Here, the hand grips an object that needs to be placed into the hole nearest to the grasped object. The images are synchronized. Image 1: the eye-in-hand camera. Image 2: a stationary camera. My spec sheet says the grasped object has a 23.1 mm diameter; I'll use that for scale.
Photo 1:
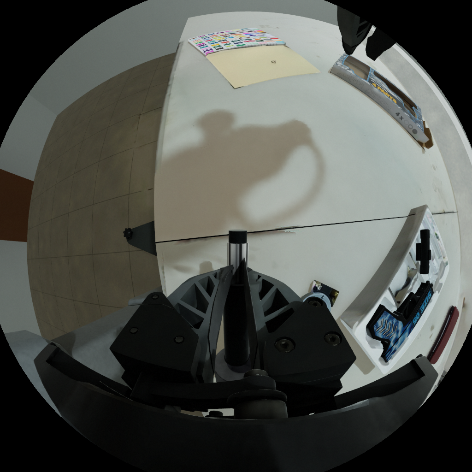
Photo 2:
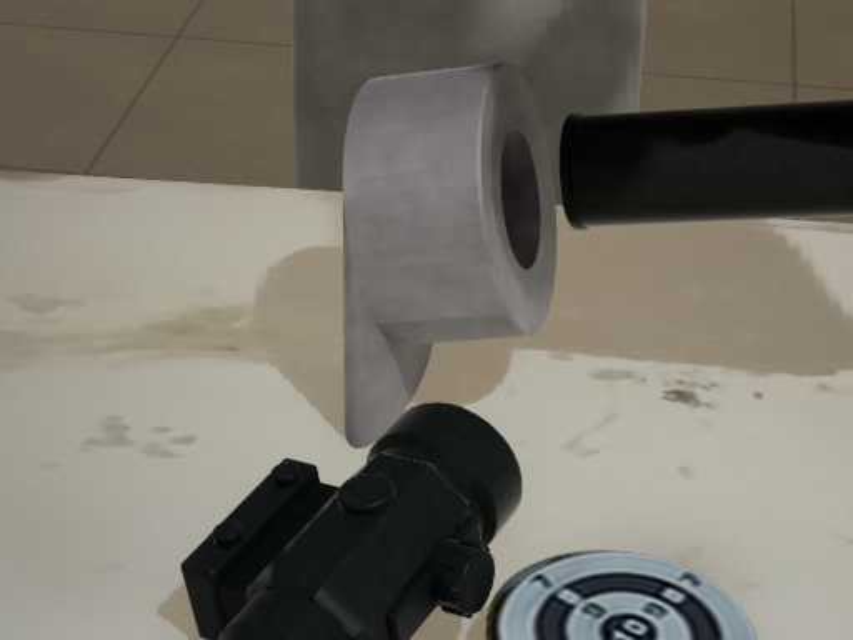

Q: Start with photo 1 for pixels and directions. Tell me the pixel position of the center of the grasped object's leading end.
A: [236, 357]

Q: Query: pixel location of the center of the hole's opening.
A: [241, 362]

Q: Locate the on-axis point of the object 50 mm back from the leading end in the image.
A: [237, 315]

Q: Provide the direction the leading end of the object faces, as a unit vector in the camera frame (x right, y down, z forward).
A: [-0.01, 0.99, 0.13]

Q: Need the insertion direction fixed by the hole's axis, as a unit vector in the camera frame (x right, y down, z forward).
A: [0.02, 0.99, 0.17]

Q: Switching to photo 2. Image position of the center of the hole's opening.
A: [521, 199]

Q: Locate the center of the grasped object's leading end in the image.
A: [572, 172]

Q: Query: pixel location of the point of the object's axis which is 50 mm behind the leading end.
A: [828, 158]

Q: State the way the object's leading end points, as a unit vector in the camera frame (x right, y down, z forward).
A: [-0.95, 0.03, 0.32]

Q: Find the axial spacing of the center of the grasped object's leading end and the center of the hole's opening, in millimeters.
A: 10 mm

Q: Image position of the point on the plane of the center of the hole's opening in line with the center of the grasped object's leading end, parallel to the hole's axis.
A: [522, 177]

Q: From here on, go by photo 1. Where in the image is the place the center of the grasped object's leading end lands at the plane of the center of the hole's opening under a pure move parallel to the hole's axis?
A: [236, 364]

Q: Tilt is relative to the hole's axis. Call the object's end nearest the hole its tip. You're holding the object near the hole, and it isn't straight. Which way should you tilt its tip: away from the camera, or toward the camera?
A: away

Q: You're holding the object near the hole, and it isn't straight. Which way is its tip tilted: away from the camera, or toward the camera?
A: toward

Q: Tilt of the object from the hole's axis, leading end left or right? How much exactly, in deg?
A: Left, 1 deg

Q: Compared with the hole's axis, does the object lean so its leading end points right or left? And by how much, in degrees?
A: Left, 1 deg

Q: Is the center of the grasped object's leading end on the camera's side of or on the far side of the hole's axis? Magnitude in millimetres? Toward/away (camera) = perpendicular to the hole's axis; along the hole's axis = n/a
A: Camera's side, 3 mm

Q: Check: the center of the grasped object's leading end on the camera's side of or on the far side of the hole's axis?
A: Camera's side

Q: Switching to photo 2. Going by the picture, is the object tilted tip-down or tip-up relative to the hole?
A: tip-up

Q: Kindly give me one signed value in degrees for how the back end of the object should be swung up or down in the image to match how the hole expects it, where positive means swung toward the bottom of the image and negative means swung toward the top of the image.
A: -3°

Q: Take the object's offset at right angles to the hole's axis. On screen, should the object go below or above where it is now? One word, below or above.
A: below

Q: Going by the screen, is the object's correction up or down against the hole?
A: The correction is down on the screen.
